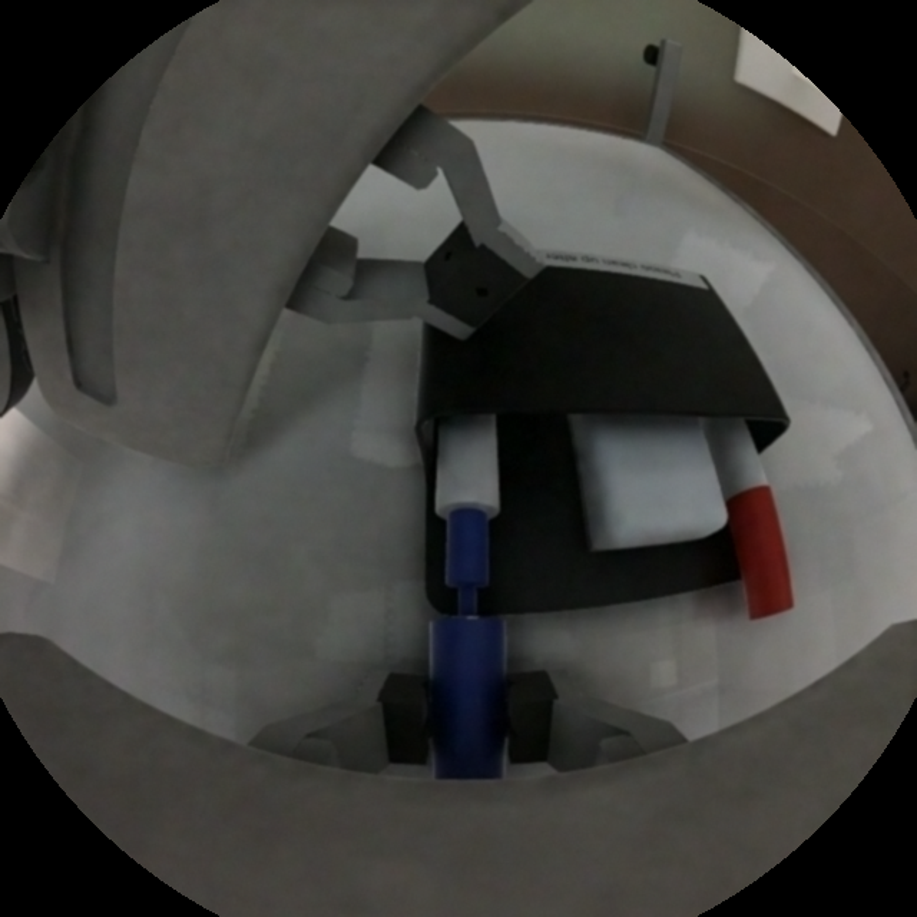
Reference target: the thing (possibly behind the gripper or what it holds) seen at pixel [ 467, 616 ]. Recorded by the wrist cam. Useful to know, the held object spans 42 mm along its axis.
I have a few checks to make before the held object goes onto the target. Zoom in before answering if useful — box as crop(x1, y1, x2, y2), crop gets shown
crop(390, 590, 550, 750)
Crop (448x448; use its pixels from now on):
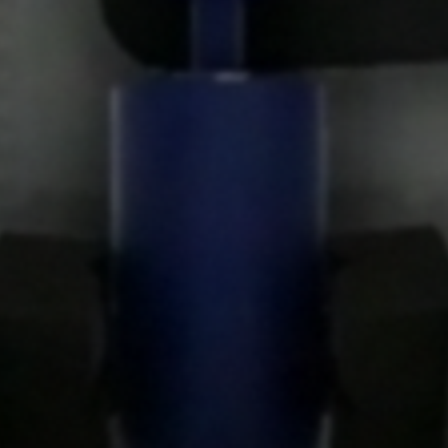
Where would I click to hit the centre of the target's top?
(216, 74)
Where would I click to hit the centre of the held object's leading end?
(218, 91)
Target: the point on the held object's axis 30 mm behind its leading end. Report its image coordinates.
(220, 415)
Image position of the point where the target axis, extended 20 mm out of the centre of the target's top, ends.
(218, 288)
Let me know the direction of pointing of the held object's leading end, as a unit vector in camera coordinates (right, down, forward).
[0.00, -0.84, 0.54]
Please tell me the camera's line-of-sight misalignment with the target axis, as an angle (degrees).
88 degrees
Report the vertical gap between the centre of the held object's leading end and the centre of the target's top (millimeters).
2 mm
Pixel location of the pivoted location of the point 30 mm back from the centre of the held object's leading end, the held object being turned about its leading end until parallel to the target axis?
(220, 407)
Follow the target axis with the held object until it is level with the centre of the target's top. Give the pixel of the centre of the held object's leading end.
(217, 74)
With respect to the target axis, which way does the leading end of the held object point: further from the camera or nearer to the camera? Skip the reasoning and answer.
Further
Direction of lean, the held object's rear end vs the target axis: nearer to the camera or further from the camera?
Nearer
